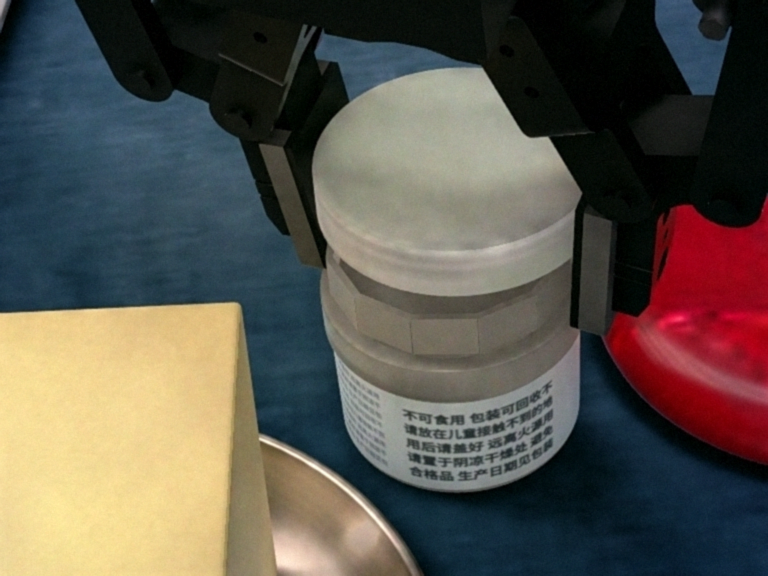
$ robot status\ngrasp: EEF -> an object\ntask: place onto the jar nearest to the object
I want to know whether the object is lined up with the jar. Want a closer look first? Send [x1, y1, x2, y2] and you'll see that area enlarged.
[200, 50, 650, 500]
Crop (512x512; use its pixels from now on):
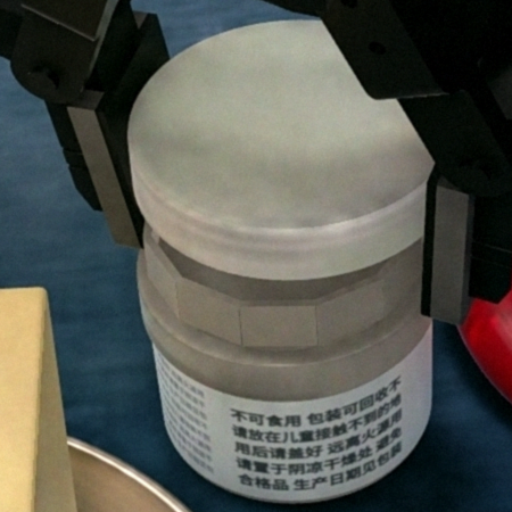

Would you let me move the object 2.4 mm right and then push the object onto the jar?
Not yet. That move goes the wrong way. Shift the object 2.4 mm left. Then slide it straight on.

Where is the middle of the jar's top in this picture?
(283, 210)

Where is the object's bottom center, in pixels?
(295, 170)

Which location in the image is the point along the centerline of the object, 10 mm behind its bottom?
(292, 122)

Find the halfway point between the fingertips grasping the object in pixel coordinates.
(306, 233)

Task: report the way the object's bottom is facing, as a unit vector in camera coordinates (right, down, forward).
[0.06, 0.73, 0.68]

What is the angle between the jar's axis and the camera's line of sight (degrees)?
48°

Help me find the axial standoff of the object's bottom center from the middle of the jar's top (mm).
7.9 mm

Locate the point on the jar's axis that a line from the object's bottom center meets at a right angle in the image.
(280, 173)

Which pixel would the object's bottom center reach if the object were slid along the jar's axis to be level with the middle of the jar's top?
(297, 206)

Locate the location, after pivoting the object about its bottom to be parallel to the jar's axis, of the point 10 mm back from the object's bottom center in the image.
(291, 122)

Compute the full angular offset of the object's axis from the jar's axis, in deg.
1°
